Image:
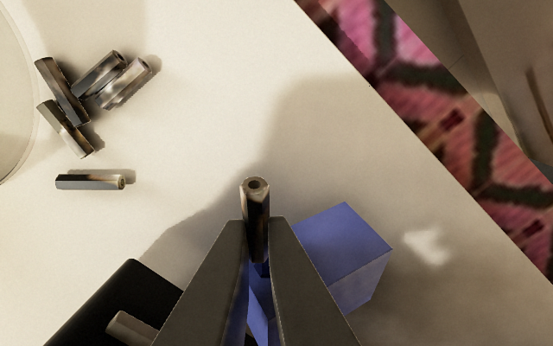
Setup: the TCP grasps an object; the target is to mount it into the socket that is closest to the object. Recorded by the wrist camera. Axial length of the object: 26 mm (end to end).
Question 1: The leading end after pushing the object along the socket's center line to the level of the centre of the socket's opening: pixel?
(258, 260)
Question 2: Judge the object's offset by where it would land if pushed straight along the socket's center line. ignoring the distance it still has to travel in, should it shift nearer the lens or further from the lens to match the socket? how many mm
nearer the lens, 1.7 mm
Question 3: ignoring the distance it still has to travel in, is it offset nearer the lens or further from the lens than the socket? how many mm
further from the lens, 1.7 mm
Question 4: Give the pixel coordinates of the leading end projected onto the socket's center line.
(268, 260)
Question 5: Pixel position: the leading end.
(258, 254)
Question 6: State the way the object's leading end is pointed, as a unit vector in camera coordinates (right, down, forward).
[-0.01, 0.75, 0.66]
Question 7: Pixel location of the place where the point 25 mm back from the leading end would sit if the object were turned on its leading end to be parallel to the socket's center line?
(255, 188)
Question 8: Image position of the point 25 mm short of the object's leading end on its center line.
(254, 188)
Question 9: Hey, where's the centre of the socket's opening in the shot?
(268, 265)
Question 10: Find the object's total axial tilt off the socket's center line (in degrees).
0°
